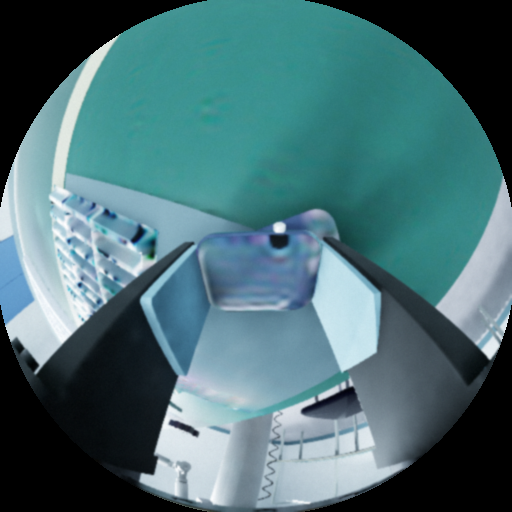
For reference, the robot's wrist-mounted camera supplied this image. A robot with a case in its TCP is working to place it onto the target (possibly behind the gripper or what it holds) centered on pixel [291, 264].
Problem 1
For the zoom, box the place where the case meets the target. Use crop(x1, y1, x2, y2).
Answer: crop(140, 140, 390, 390)
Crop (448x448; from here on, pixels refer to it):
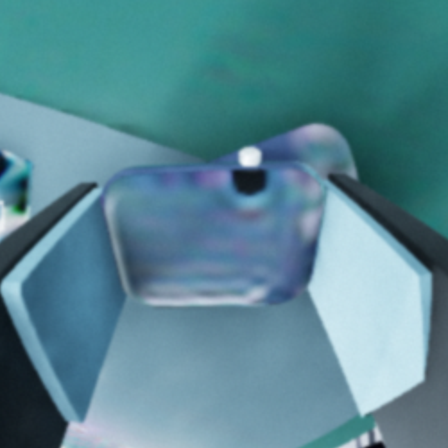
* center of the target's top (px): (271, 223)
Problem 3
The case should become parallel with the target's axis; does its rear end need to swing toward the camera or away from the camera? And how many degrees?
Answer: toward, 5°
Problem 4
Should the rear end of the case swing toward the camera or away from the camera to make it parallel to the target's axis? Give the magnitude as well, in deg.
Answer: toward, 5°
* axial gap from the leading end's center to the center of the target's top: 8.7 mm
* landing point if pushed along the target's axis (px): (219, 213)
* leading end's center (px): (214, 230)
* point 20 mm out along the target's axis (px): (271, 270)
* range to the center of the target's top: 7.8 cm
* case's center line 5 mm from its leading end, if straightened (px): (210, 241)
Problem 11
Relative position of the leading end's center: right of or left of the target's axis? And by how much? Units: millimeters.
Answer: left, 12.6 mm
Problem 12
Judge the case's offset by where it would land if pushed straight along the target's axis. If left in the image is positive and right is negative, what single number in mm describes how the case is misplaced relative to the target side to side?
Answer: +12.6 mm
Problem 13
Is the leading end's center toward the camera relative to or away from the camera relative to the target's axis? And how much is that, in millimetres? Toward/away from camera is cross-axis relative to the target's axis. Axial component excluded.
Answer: toward, 0.7 mm
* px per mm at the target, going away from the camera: 3.8
